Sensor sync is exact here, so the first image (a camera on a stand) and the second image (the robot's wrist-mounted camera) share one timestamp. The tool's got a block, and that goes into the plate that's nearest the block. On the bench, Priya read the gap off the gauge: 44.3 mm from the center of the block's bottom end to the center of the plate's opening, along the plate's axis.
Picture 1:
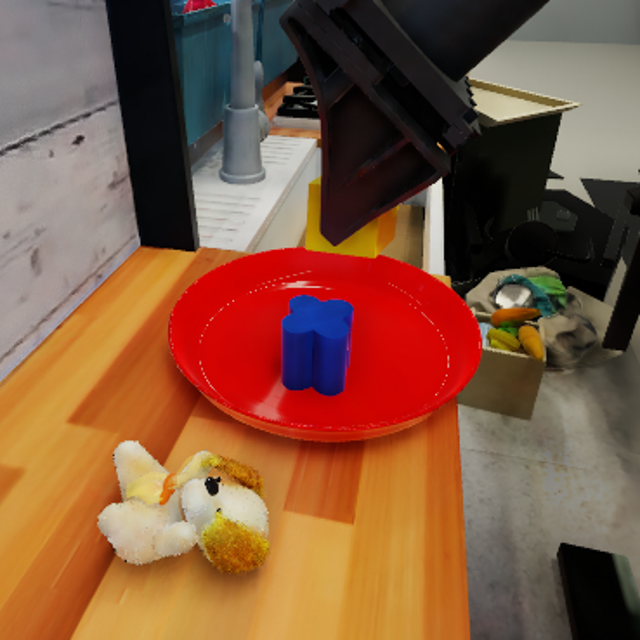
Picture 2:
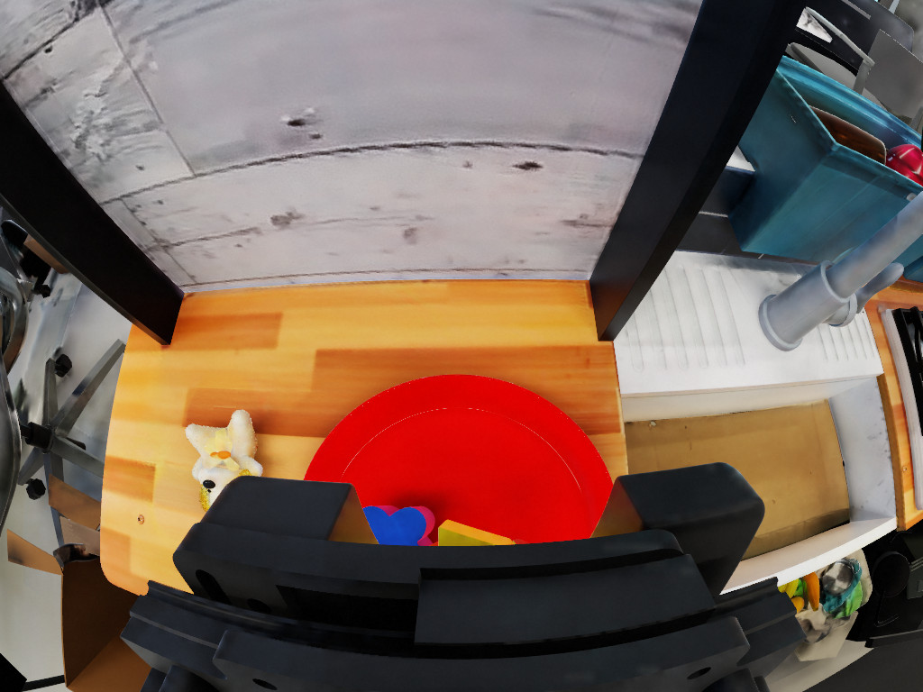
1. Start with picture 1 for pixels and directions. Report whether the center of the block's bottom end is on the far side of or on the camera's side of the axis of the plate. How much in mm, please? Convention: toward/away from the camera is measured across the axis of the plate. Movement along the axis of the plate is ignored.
far side, 9 mm
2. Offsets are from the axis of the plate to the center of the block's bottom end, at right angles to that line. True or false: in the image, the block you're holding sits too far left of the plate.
False
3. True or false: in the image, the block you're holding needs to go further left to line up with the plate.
True
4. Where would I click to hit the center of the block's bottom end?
[350, 244]
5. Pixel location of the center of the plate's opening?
[323, 316]
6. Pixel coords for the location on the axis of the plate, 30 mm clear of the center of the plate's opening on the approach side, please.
[325, 272]
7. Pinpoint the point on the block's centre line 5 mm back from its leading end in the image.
[351, 236]
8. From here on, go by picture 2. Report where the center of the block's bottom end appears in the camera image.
[479, 572]
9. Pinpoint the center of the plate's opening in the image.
[455, 536]
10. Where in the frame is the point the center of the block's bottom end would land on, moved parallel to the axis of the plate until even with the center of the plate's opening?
[476, 558]
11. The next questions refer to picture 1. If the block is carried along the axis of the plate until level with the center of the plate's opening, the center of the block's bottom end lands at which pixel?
[346, 309]
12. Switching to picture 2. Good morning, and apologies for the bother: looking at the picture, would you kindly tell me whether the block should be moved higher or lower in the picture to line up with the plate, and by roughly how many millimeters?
Higher, by 12 mm
